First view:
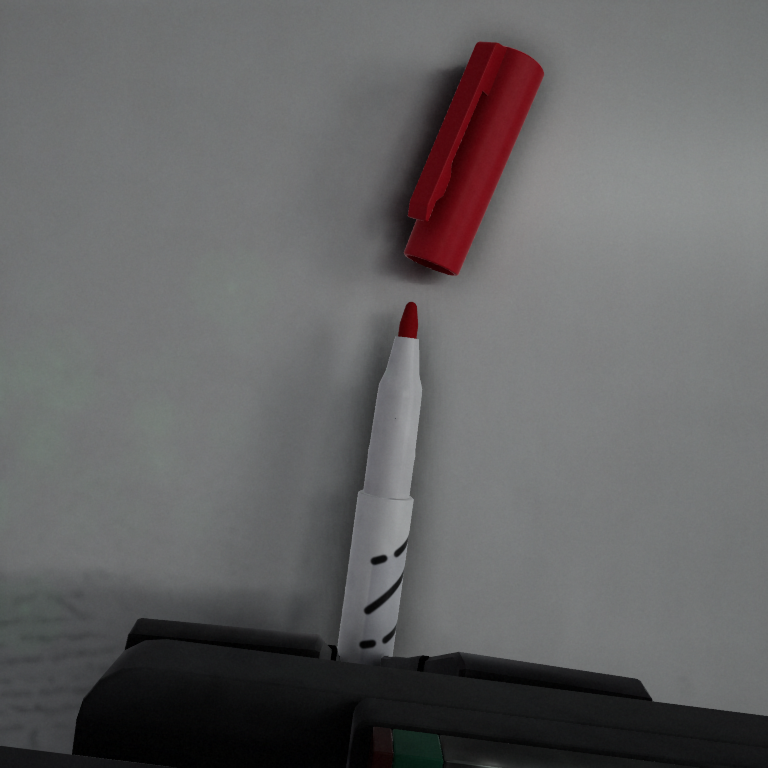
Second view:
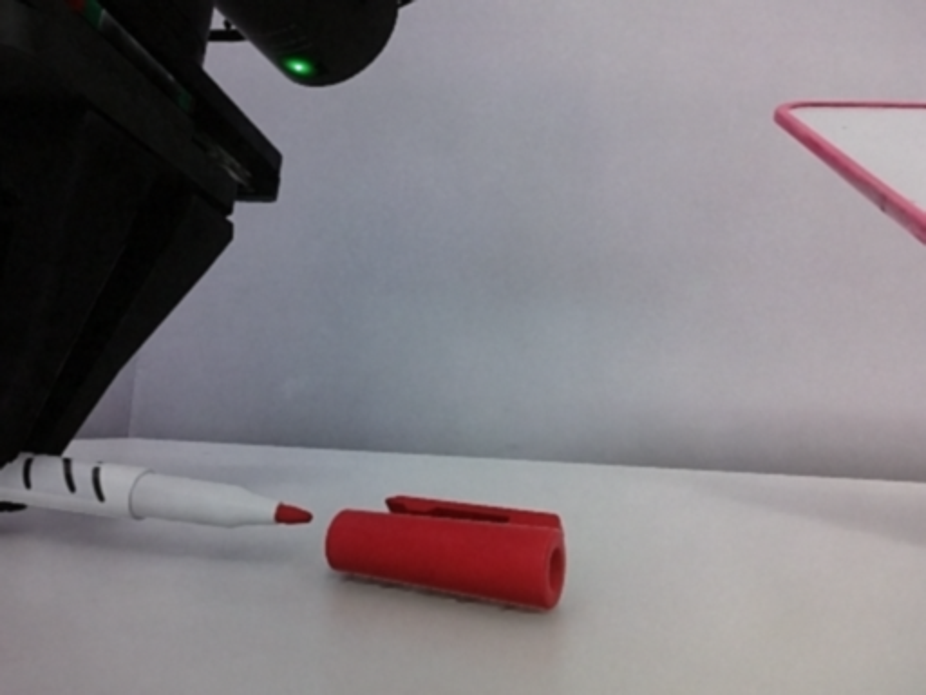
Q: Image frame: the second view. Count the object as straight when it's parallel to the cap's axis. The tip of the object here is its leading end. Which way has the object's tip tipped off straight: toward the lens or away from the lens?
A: Away from the lens, by 15°.

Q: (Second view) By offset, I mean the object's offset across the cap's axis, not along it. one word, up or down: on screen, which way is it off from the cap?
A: up

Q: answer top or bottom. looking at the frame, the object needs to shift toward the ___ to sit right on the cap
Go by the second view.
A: bottom

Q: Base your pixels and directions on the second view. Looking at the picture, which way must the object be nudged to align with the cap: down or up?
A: Down
